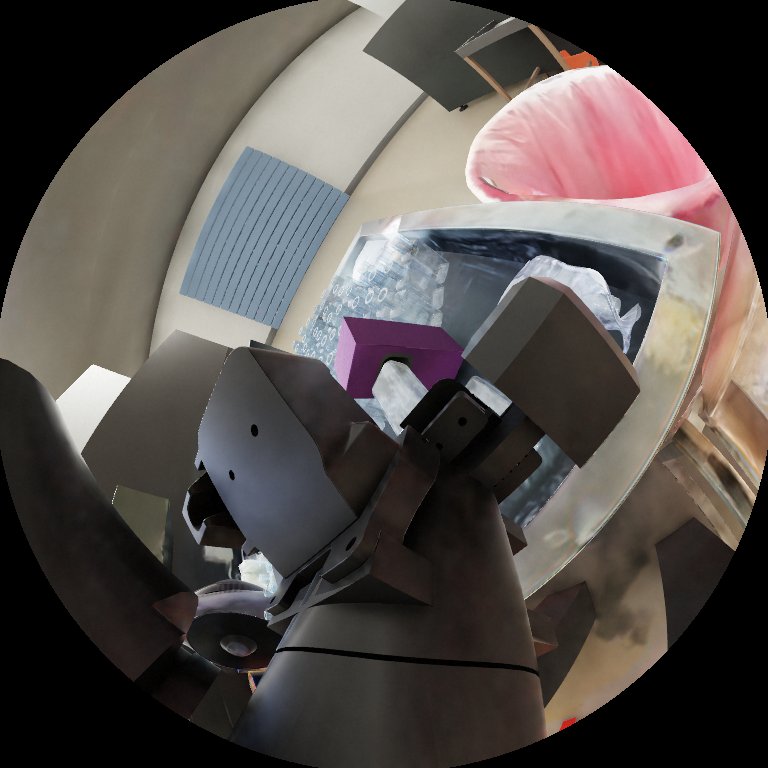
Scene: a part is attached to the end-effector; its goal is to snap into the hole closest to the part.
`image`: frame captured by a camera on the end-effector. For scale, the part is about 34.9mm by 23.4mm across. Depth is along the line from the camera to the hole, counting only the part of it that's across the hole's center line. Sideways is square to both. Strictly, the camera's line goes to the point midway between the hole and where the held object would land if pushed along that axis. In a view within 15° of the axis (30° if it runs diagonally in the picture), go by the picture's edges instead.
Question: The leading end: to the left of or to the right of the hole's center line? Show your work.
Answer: Leading end at (388, 378), hole at (393, 375)
Gap along the axis ≈ 3.1 mm
Pushed straight in, it lands at (387, 376)
Its miss has a component of 5.4 px to the left
Scale that way ≈ 1.18 px/mm
Offset = 5.4 / 1.18 = 4.6 mm
Answer: left

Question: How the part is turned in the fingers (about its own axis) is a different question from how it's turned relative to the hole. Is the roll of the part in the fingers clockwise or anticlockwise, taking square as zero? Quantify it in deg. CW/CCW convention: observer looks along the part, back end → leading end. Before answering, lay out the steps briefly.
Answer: Across its leading end, its midline runs from (380, 394) to (397, 361)
Square in the fingers, that would run from (376, 393) to (401, 362)
So it's rolled about 14° anticlockwise
Answer: 14° anticlockwise

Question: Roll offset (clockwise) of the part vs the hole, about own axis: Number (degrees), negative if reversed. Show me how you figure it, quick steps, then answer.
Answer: Across its leading end, its midline runs from (380, 394) to (397, 361)
Matched to the hole, that would run from (384, 394) to (393, 360)
So it's rolled about 13° clockwise
Answer: 13

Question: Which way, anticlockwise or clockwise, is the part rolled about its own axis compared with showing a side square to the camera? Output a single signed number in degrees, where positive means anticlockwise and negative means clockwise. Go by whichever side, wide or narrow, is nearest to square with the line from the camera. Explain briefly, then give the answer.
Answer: Across its leading end, its midline runs from (380, 394) to (397, 361)
Square to the camera, that would run from (372, 389) to (405, 366)
So it's rolled about 35° anticlockwise
Answer: 35

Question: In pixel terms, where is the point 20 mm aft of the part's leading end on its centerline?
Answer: (398, 392)

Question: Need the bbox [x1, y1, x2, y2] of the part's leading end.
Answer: [371, 359, 405, 395]

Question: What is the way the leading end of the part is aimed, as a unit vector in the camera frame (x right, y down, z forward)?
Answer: [-0.36, -0.55, 0.75]

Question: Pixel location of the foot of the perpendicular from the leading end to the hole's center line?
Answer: (394, 377)

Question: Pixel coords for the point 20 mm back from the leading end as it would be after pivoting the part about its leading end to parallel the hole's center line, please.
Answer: (396, 393)
